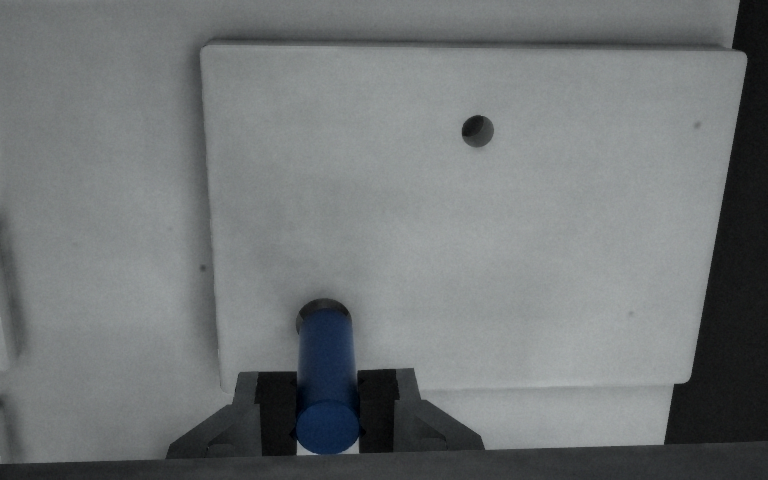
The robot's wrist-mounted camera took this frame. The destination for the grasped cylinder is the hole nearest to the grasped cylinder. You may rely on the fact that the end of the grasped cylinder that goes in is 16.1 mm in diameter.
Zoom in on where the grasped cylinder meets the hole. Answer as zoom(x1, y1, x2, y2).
zoom(240, 230, 450, 440)
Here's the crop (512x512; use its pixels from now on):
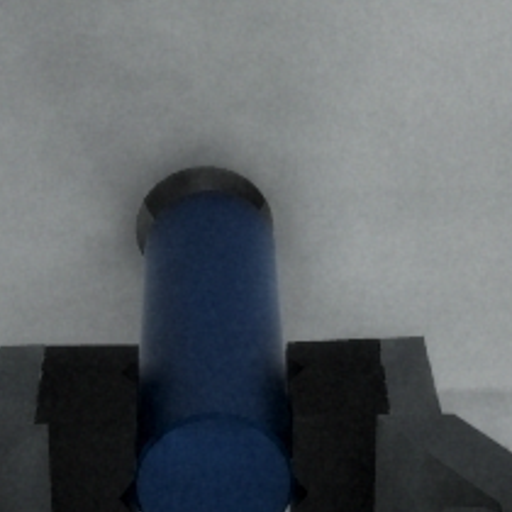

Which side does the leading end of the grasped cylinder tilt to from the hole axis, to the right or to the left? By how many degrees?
0.0°

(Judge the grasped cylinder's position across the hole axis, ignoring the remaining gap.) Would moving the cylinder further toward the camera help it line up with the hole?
Yes

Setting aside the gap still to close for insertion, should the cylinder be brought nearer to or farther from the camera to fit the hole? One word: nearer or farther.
nearer

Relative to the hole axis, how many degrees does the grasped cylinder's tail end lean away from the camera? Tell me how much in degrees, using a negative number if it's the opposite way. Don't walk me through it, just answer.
0.4

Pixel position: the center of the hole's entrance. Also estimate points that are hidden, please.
(205, 229)

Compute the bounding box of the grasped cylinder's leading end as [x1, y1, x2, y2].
[145, 188, 274, 304]

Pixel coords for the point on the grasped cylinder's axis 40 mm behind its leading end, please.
(211, 425)

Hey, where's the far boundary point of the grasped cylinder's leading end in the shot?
(210, 304)

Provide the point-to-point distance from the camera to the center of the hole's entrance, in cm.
23.1 cm

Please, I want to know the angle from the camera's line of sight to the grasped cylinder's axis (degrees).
27.2°

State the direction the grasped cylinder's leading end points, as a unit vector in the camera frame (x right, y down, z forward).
[-0.07, -0.35, 0.93]

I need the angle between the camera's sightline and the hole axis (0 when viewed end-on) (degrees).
26.2°

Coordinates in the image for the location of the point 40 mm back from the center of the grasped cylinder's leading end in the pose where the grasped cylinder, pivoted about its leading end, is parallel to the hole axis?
(211, 422)

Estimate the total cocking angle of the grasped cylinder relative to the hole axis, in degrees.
0.4°
